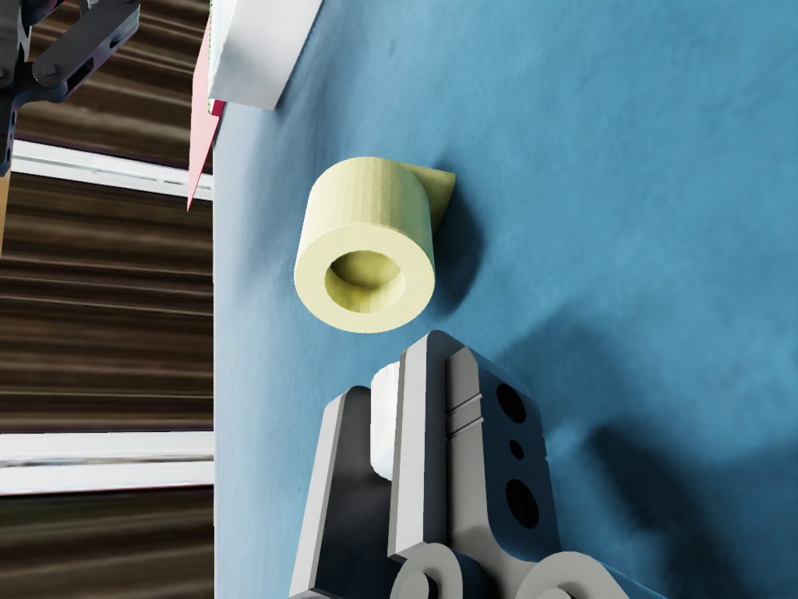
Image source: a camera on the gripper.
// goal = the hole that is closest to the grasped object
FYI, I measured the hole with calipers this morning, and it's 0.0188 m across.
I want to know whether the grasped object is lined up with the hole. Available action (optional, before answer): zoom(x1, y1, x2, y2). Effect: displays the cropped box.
zoom(250, 190, 540, 480)
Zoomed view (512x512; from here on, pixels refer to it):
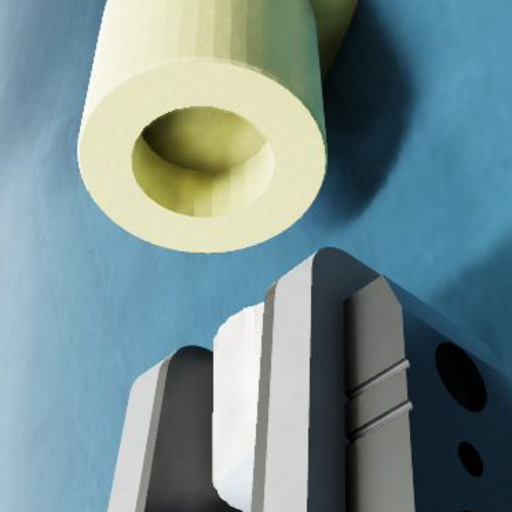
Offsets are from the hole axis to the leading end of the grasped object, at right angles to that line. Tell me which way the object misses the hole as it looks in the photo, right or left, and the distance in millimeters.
Right, 10.2 millimeters
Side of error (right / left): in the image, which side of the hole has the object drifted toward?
Right
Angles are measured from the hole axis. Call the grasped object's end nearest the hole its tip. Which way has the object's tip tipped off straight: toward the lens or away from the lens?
Toward the lens, by 6.3°.
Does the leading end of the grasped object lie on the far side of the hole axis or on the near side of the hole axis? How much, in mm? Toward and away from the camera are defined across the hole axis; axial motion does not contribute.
2.9 mm to the near side
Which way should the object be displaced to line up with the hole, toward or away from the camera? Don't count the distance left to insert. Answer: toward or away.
away
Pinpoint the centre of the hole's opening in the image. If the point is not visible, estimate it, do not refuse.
(202, 164)
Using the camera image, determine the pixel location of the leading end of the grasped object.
(287, 342)
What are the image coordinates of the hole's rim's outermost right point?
(274, 165)
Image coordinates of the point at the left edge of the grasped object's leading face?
(212, 343)
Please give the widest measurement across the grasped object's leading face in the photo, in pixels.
150
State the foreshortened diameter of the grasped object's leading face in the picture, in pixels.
86
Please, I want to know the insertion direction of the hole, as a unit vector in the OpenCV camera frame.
[-0.01, -0.65, 0.76]
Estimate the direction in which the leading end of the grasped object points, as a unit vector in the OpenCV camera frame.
[-0.03, -0.73, 0.68]
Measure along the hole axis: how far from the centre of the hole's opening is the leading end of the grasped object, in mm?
33.3 mm
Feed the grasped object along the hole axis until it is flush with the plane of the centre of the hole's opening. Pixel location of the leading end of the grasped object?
(280, 147)
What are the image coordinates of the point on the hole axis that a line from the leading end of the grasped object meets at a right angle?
(192, 360)
